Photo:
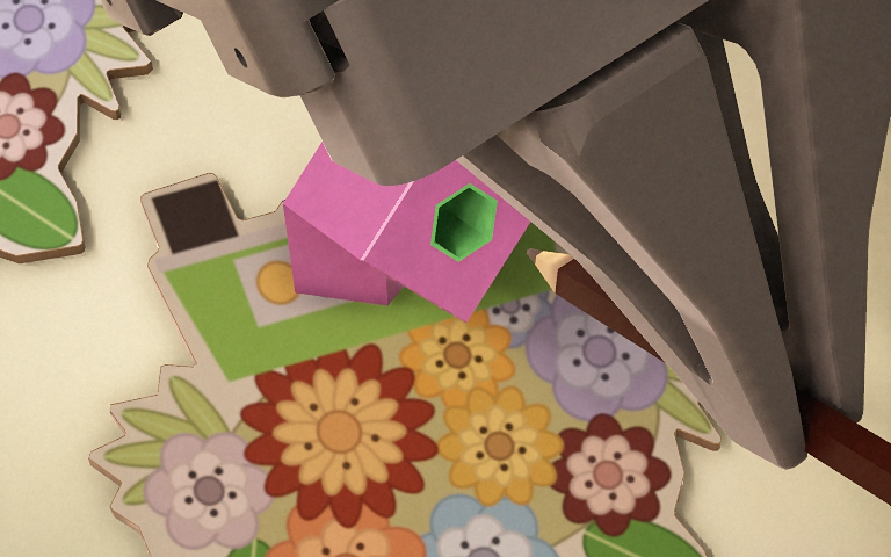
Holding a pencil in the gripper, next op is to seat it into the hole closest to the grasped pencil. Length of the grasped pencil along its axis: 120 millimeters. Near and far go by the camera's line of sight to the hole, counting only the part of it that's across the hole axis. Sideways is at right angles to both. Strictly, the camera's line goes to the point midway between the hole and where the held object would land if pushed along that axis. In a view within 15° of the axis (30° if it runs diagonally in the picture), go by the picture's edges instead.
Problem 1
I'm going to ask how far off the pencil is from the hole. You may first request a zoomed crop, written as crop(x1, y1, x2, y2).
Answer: crop(320, 60, 690, 430)
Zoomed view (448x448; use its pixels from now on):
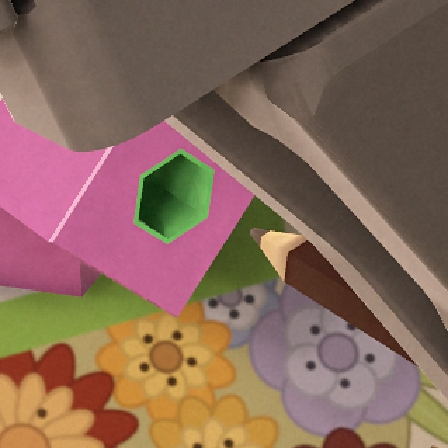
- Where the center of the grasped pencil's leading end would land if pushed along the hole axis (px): (158, 170)
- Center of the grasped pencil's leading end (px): (251, 230)
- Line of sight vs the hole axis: 35°
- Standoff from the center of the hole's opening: 25.2 mm
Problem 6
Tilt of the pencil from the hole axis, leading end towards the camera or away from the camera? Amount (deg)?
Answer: 1° away
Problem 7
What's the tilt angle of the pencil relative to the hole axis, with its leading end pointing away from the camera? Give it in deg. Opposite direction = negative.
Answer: 1
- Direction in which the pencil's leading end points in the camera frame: [-0.46, -0.31, 0.83]
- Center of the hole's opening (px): (174, 196)
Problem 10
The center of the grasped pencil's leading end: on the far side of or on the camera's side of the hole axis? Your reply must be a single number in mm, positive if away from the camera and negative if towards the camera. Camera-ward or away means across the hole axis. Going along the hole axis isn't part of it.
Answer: -4.4
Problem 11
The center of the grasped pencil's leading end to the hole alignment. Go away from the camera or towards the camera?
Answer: Away
